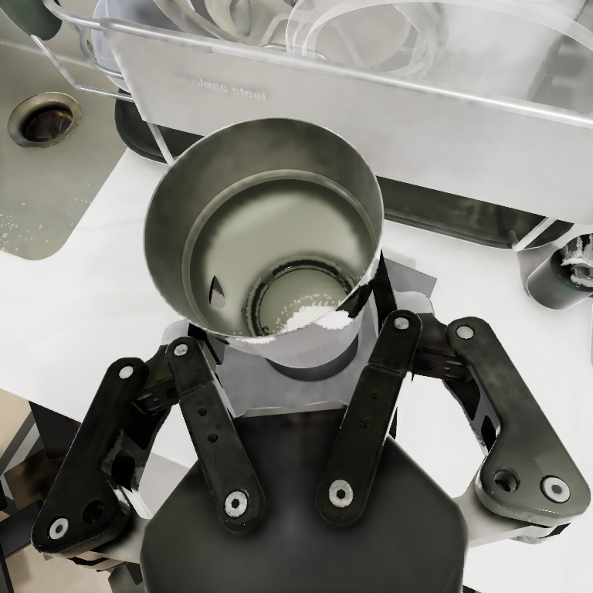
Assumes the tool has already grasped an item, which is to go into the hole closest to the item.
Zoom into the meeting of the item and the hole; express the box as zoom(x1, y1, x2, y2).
zoom(200, 110, 560, 470)
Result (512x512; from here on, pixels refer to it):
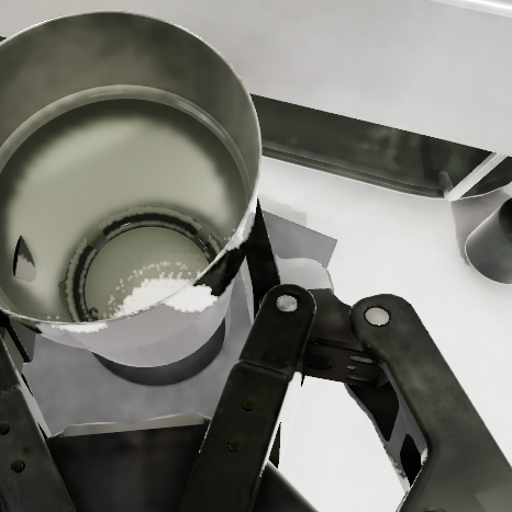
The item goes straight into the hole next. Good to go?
Not yet. Swing the item's back end 7° to the right and 4° further from the camera, pivoting on its leading end. Shift the item 2.5 mm to the right and 0.8 mm further from the camera. Then push it straight in.
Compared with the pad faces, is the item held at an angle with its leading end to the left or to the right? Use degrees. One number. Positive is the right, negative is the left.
0
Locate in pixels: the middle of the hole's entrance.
(155, 311)
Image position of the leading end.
(148, 287)
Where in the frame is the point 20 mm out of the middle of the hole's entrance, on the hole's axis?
(155, 294)
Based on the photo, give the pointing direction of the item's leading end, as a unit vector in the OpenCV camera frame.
[0.15, 0.30, 0.94]
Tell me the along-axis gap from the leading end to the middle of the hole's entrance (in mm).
29.8 mm
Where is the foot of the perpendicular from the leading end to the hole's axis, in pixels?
(155, 285)
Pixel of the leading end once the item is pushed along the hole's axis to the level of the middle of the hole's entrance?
(149, 313)
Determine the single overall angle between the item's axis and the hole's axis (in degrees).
8°
